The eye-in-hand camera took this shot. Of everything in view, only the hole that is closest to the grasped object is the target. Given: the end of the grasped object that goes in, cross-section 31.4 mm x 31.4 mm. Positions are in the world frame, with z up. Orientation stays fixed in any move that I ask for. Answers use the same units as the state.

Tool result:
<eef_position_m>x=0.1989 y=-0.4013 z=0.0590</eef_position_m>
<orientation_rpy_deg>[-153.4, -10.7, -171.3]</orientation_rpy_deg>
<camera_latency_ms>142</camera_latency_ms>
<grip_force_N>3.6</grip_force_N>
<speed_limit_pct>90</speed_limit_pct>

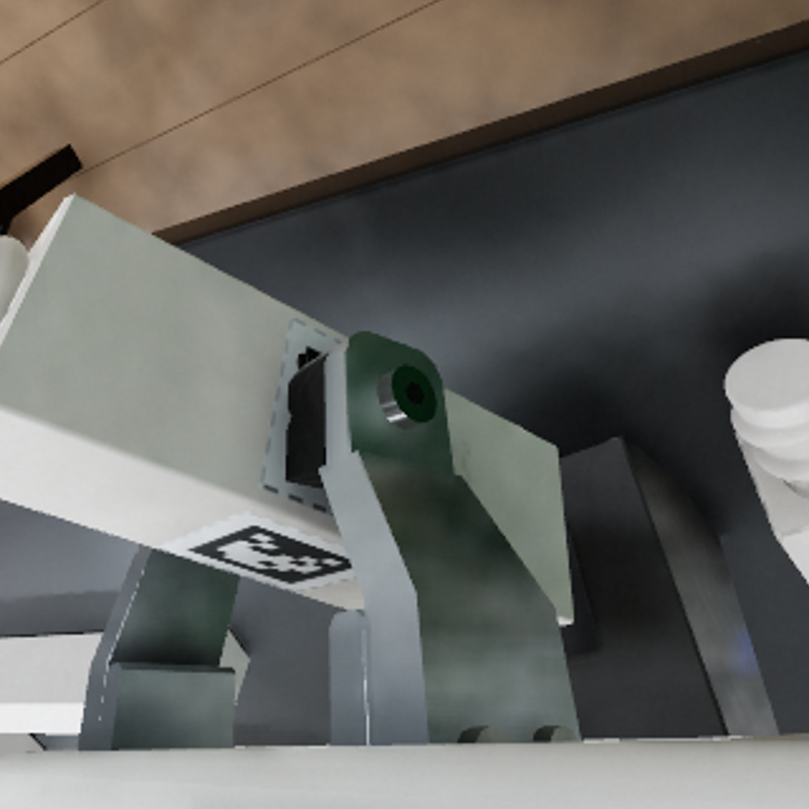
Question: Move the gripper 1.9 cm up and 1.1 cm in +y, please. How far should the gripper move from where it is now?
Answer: x=0.0000 y=0.0110 z=0.0190
